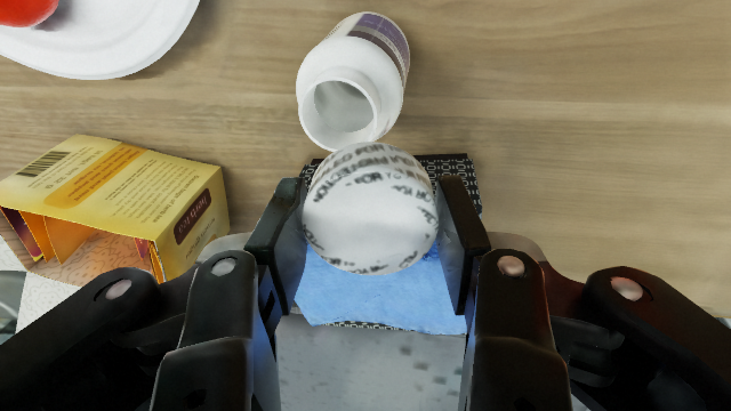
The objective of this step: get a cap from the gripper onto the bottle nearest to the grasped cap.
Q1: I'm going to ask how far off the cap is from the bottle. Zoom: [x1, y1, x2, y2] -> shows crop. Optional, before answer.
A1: [280, 20, 550, 290]
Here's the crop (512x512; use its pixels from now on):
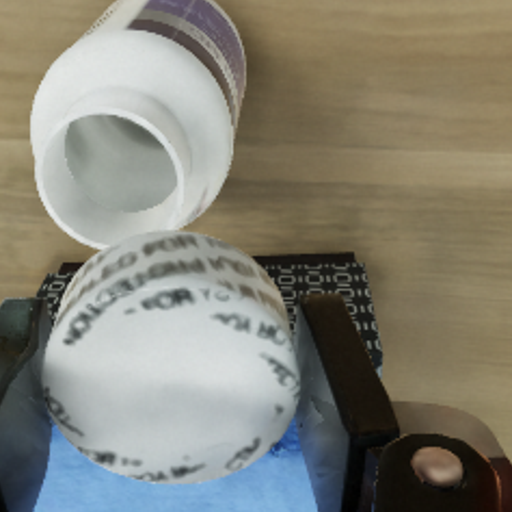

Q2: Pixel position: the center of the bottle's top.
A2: (109, 184)

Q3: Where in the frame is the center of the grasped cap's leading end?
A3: (174, 330)

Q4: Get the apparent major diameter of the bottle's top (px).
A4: 156

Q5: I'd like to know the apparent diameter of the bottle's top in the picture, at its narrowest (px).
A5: 137

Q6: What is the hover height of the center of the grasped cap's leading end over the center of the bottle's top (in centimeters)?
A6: 3.3

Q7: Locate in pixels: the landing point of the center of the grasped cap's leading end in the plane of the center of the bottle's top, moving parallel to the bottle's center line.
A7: (197, 234)

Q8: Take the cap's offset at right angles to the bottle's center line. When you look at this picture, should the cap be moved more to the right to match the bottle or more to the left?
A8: left

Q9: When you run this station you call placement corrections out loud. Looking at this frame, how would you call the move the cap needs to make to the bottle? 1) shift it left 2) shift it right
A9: 1

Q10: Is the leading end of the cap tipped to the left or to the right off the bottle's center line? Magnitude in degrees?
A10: 7 degrees left

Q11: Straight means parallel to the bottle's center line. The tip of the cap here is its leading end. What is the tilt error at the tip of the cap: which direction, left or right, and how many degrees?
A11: Left, 7°

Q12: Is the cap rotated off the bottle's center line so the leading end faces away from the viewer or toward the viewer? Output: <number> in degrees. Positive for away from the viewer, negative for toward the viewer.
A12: 4

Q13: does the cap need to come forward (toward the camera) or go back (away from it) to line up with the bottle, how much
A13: forward, 3 mm

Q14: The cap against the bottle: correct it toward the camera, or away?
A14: toward the camera

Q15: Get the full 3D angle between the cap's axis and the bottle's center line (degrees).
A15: 8
